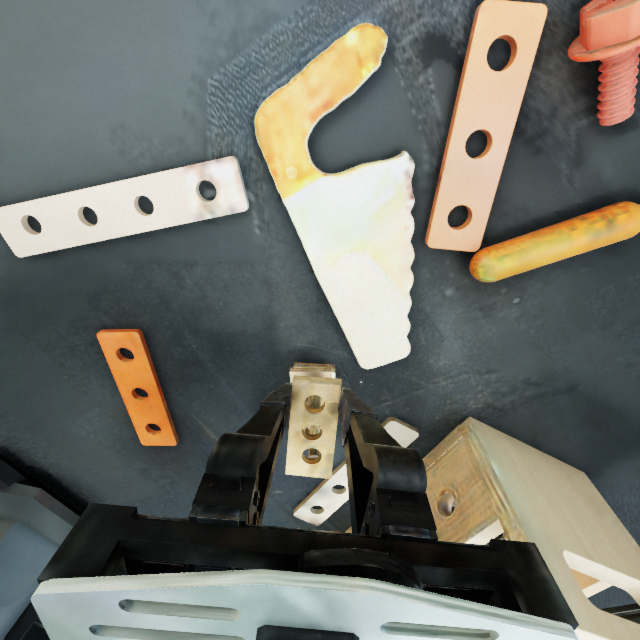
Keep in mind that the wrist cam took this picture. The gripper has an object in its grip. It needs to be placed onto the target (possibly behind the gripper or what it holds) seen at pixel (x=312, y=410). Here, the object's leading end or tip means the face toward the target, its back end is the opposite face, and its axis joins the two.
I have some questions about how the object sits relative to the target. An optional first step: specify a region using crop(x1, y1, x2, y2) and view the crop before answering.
crop(180, 320, 440, 580)
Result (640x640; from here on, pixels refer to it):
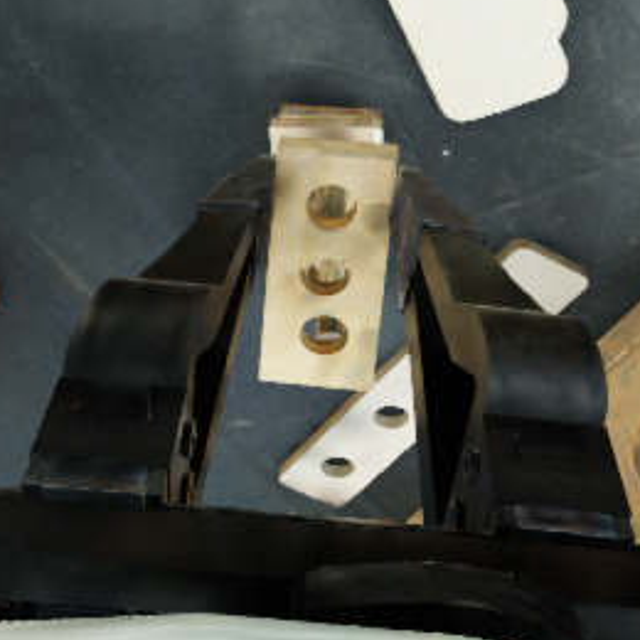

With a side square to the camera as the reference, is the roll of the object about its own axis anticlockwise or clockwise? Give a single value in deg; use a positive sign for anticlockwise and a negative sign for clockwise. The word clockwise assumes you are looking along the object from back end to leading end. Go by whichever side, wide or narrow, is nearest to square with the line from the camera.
-1

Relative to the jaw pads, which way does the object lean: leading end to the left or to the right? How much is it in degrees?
Can't tell exactly from this view: probably between 8 degrees left and 19 degrees right. A closer look or another angle would help.

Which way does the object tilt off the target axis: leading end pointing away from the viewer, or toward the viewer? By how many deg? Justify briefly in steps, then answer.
Leading end at (325, 262)
10 mm back along its center line: (323, 288)
If it were straight, that would be at (323, 293)
The difference has a component of 4.3 px toward the viewer
At about 2.92 px/mm, that's 4.3 / 2.92 = 1.5 mm
Its back end leans asin(1.5 / 10) = 9° that way, so its leading end points away from the viewer
Final answer: 9 degrees away

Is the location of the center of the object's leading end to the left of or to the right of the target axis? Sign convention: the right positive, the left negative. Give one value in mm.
0.2

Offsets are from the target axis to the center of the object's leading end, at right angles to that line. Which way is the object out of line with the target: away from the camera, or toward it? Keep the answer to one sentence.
It is out of line toward the camera.

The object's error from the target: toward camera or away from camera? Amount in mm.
Toward camera, 14.1 mm.

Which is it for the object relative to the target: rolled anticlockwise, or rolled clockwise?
clockwise

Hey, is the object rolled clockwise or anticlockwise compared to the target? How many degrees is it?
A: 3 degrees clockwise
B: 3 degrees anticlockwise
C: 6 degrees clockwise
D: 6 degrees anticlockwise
C

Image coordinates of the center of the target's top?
(327, 223)

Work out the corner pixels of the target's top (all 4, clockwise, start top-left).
(267, 127), (375, 126), (379, 307), (285, 307)

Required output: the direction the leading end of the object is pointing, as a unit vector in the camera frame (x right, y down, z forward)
[0.02, -0.34, 0.94]

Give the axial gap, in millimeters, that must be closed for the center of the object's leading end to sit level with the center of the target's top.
28.7 mm

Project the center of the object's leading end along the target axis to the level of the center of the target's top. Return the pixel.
(330, 186)
